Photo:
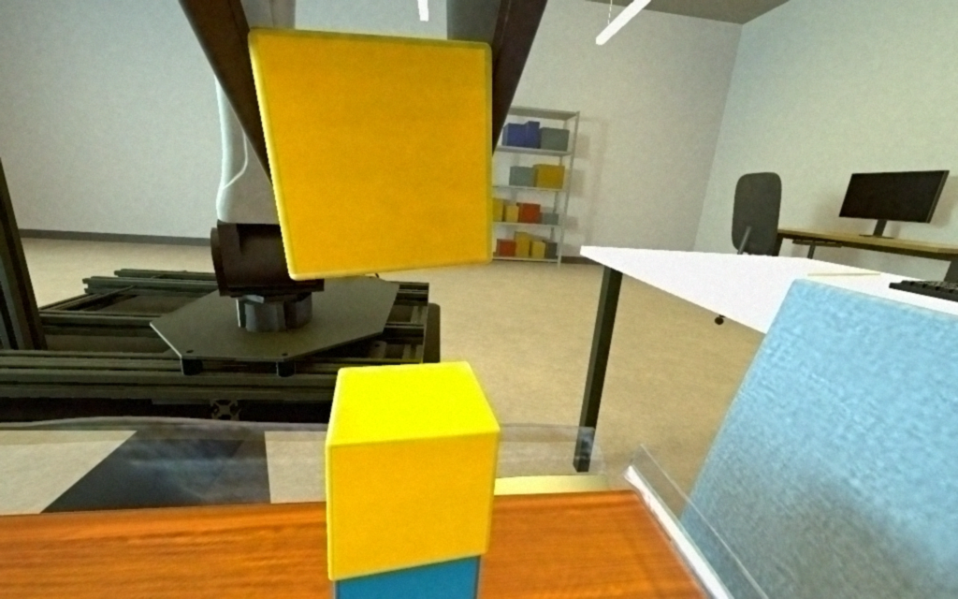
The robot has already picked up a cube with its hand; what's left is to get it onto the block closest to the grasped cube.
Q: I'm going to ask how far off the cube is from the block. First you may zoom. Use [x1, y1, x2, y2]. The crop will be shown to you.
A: [90, 0, 670, 580]
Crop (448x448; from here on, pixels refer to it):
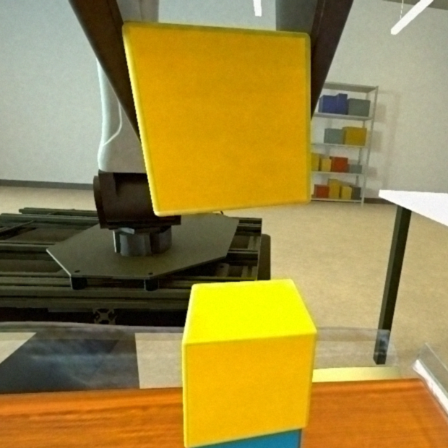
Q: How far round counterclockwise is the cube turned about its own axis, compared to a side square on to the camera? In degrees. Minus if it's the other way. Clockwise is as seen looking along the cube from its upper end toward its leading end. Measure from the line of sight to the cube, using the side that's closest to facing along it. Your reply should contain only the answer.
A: +3.2
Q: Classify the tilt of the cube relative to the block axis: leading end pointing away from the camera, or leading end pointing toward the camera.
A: away
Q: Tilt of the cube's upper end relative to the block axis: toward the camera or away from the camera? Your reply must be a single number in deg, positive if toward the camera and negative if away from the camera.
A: +2.8
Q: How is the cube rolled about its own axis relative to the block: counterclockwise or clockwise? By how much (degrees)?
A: counterclockwise, 2.1 degrees
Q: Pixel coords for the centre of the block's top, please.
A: (248, 303)
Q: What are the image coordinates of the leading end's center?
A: (232, 194)
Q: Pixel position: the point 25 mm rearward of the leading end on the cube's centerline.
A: (221, 73)
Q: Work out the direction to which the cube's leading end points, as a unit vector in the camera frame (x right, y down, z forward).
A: [0.02, 0.94, 0.33]
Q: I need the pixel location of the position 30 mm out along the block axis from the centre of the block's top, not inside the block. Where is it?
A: (251, 191)
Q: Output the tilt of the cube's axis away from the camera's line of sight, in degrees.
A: 78.2 degrees
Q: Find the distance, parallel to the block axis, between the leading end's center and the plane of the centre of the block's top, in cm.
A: 2.93 cm
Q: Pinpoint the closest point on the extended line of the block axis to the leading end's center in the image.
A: (251, 194)
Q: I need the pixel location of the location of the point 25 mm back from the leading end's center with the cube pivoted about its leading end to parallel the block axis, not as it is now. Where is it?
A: (234, 75)
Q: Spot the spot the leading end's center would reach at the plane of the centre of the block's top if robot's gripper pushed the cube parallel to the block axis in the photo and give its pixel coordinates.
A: (231, 308)
